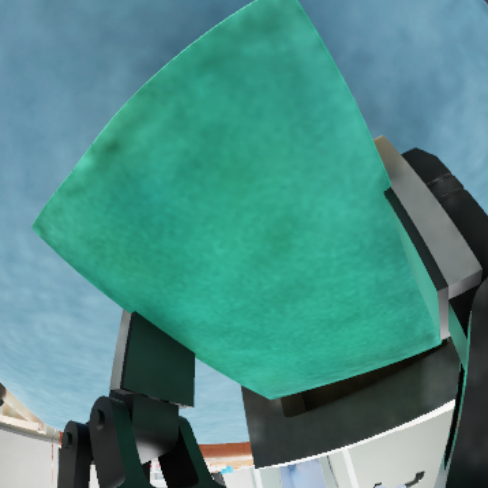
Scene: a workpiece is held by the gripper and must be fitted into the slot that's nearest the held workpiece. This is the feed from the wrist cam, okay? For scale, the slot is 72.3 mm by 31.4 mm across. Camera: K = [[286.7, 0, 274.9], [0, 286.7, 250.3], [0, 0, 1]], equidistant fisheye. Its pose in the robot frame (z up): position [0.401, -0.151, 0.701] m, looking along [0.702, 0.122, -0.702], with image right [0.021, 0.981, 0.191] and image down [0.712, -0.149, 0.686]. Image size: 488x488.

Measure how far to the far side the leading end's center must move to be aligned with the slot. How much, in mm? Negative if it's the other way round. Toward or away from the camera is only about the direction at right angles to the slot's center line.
0.5

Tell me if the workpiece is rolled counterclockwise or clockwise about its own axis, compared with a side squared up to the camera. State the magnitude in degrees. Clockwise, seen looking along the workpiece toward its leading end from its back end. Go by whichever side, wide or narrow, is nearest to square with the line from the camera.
clockwise, 27°

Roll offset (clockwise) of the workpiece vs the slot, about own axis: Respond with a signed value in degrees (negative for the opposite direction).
6

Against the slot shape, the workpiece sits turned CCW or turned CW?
CW

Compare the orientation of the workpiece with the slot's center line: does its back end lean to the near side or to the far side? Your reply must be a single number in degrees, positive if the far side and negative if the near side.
3

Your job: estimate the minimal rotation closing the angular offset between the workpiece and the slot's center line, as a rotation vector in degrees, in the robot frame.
[-5, 7, 6]

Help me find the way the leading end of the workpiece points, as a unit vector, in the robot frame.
[0.86, 0.49, 0.14]

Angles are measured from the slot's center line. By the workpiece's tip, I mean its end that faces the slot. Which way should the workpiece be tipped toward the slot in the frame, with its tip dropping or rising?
rising

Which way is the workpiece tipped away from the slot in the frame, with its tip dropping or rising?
dropping

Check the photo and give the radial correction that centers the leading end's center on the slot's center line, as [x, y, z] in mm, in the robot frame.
[0.6, -0.9, 0.2]

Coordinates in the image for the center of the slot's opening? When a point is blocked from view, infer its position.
[349, 353]

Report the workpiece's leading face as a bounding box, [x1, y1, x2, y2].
[269, 287, 443, 401]

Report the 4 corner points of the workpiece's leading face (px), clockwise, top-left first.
[269, 346], [418, 287], [443, 345], [270, 401]

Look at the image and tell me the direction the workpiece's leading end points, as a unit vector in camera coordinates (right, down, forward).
[0.53, 0.63, 0.56]

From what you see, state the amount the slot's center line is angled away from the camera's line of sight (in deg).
26°

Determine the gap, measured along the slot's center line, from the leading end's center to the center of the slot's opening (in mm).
6.3 mm

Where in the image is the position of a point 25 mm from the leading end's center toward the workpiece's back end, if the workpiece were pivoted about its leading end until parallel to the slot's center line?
[312, 330]

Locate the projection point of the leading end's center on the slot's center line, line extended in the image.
[343, 350]

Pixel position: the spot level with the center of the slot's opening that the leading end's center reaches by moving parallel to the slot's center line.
[351, 352]
